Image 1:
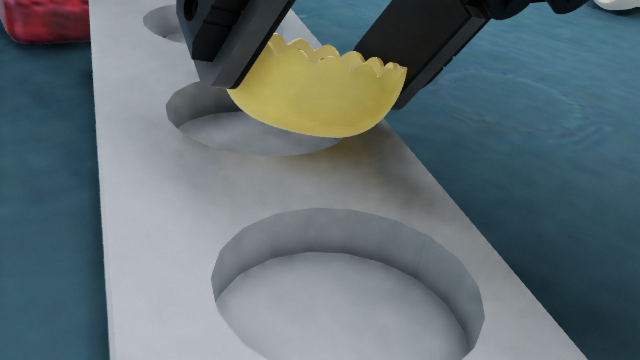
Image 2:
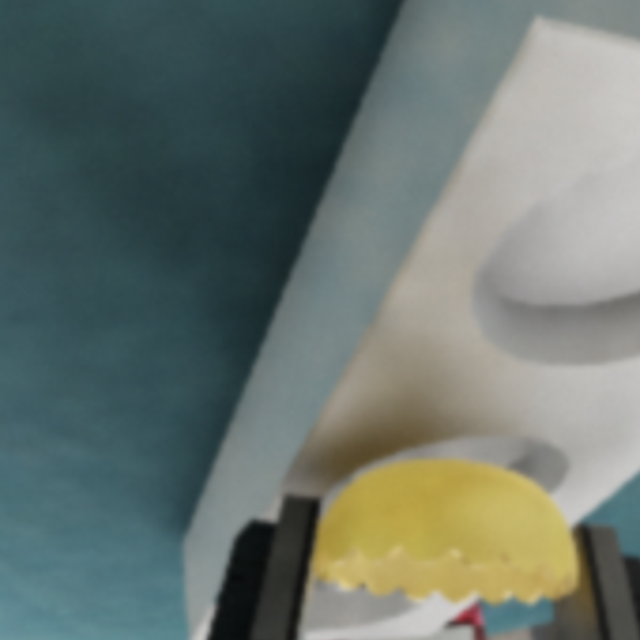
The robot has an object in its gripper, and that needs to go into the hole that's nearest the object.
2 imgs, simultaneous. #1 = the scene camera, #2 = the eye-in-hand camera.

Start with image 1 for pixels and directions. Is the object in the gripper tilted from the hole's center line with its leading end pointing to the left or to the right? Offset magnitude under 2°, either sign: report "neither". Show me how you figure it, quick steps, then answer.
Leading end at (298, 124)
10 mm back along its center line: (306, 86)
If it were straight, that would be at (302, 88)
The difference has a component of 4.3 px to the right
At about 4.0 px/mm, that's 4.3 / 4.0 = 1.1 mm
Its rear end leans asin(1.1 / 10) = 6° that way, so its leading end points to the left
=> left
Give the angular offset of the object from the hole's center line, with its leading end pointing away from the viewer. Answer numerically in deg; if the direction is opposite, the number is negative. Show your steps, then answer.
If it were straight, the object would be seen about 64° from end-on
It's seen about 80° from end-on
Its rear end leans 80 - 64 = 16° away from the viewer, so its leading end points toward the viewer
=> -16
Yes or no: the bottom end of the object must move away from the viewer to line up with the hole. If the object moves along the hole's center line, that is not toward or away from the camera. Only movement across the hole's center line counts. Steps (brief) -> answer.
Image 1: leading end at (298, 124), hole at (260, 111)
Image 2: leading end at (451, 477), hole at (447, 494)
Let g be the gap along the axis, d the offset away from image 1's camera, and s the offset to the right in image 1
s ≈ 10.4 mm
In image 1 it looks -2.4 mm out along the axis: 0.91 g + 0.42 d - 0.01 s = -2.4
In image 2 it looks 1.4 mm across the axis (right is positive): -0.69 d - 0.72 s = 1.4
Solving: g = 3.4 mm, d = -12.9 mm
=> yes
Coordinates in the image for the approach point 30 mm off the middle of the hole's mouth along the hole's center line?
(268, 3)
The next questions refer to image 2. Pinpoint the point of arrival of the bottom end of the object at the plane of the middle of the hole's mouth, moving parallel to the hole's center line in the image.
(447, 460)
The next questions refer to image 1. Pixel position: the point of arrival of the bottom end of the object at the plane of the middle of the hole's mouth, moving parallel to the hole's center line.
(297, 136)
